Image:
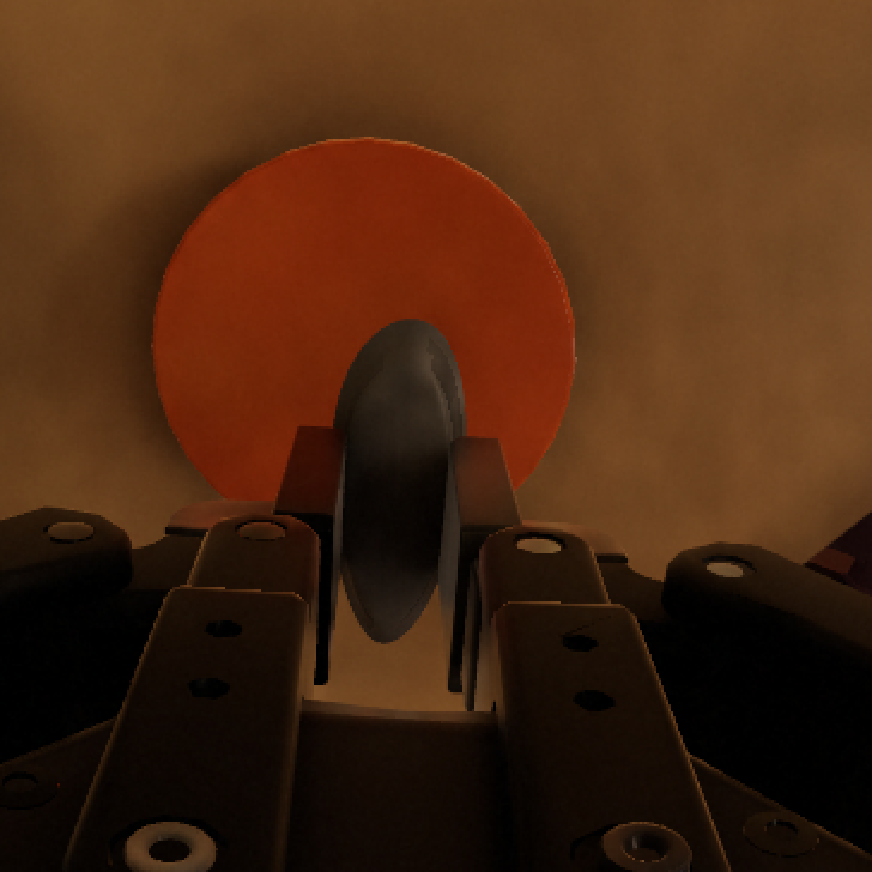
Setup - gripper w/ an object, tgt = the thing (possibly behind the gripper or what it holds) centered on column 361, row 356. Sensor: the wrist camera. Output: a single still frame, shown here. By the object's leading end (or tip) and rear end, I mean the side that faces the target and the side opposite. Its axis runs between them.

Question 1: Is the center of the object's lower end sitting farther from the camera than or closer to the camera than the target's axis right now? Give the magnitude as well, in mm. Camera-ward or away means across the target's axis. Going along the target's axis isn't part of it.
6.6 mm farther
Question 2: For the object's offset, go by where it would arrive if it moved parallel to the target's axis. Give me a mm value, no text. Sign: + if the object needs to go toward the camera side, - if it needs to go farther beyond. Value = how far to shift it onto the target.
6.6
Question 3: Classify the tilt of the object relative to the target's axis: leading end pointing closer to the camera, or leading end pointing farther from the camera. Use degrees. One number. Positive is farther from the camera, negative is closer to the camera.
-1
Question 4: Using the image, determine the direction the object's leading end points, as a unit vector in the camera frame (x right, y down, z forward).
[-0.02, -0.22, 0.97]
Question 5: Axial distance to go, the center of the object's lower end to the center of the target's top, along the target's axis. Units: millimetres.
Unclear when looking along the axis: about 45 to 66 mm. A side view would help.
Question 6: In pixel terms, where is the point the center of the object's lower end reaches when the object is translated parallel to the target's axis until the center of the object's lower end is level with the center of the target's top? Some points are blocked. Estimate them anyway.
(402, 397)
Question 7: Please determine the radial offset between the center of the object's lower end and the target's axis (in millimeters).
10.7
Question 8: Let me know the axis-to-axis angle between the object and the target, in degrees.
1
